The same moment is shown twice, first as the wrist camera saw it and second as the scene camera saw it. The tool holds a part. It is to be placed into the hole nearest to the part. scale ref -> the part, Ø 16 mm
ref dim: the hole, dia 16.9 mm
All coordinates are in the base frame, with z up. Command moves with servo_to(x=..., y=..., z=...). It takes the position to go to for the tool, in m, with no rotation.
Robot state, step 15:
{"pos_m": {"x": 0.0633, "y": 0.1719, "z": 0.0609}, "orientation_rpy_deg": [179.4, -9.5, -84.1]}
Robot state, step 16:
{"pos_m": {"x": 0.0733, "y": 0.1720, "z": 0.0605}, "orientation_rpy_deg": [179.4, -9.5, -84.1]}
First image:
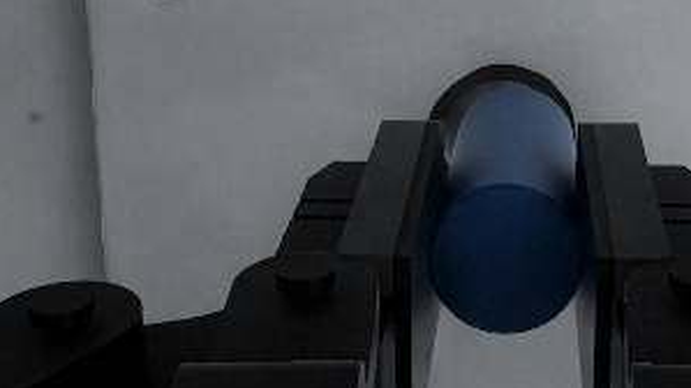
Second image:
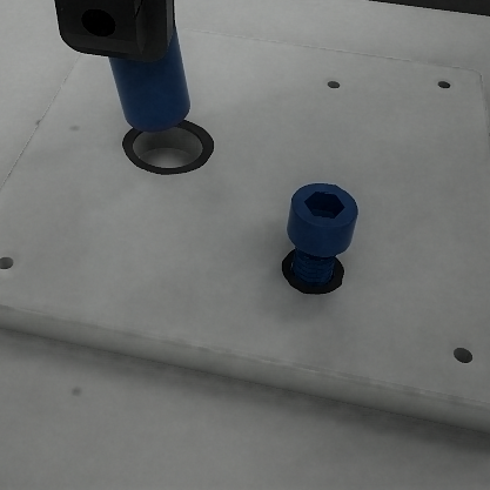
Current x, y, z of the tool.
{"x": 0.0733, "y": 0.1720, "z": 0.0605}

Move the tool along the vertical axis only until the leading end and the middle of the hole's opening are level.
servo_to(x=0.0733, y=0.1720, z=0.0507)
